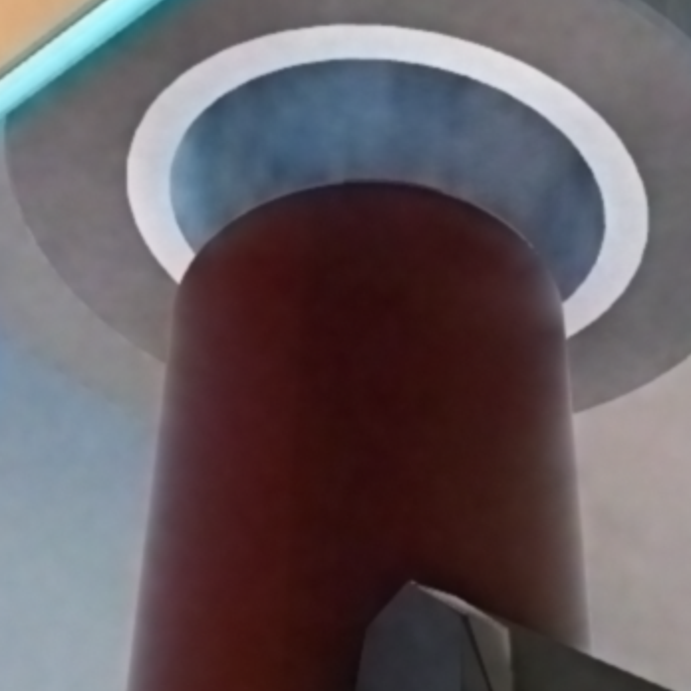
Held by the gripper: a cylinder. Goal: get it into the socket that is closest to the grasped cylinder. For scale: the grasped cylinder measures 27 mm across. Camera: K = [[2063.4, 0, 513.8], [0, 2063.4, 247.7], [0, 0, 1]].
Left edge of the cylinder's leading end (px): (172, 309)
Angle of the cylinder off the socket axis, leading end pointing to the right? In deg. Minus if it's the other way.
-5
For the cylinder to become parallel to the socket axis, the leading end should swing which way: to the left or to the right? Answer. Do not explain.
Right
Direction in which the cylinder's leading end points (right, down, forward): [-0.04, -0.65, 0.76]
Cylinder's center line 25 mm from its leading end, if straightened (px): (322, 645)
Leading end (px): (369, 325)
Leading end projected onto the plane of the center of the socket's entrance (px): (380, 249)
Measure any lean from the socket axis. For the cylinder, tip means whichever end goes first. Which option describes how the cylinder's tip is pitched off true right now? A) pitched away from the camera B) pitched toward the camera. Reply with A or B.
A
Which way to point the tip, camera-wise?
Toward the camera.
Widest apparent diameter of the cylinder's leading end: 390 px
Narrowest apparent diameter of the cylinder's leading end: 284 px
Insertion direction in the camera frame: [0.07, -0.76, 0.64]
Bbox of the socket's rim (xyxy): [169, 59, 604, 347]
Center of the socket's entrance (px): (387, 214)
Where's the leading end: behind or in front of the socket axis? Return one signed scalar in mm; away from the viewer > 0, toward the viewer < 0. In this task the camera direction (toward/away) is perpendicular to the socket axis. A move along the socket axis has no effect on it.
3.8
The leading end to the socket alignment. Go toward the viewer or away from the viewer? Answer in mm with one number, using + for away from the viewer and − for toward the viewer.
-3.8
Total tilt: 11 deg
